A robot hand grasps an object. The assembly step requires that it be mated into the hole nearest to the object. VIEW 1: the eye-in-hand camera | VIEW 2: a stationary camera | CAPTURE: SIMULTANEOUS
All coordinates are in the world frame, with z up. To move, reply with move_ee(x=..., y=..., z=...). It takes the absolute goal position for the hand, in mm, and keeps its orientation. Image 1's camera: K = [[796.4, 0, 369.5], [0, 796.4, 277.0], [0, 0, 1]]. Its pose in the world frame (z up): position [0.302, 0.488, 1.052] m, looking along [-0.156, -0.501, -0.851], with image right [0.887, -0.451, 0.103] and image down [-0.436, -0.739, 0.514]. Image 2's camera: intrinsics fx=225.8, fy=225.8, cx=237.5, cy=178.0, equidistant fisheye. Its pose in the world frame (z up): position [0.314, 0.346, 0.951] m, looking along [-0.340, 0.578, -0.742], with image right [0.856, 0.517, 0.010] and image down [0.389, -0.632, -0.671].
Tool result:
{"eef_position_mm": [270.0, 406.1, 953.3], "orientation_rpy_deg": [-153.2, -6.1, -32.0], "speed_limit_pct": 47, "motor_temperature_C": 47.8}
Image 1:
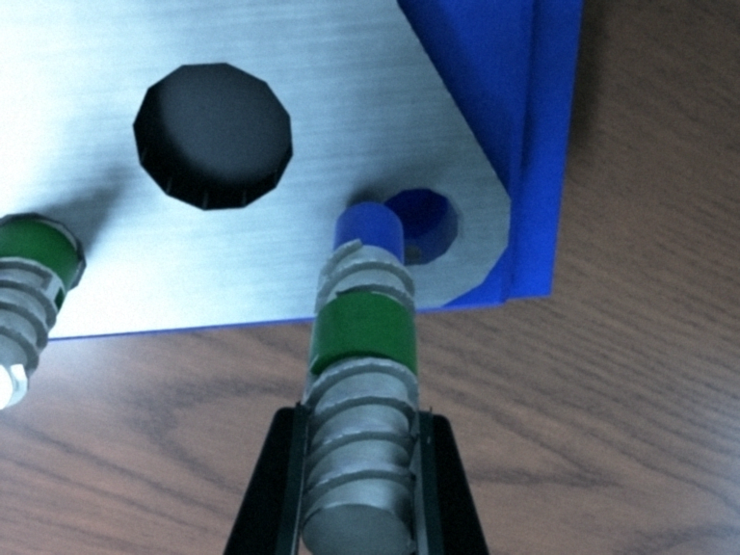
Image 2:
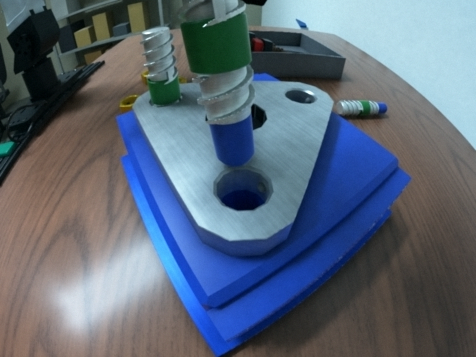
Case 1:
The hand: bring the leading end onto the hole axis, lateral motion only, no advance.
move_ee(x=278.7, y=397.0, z=953.3)
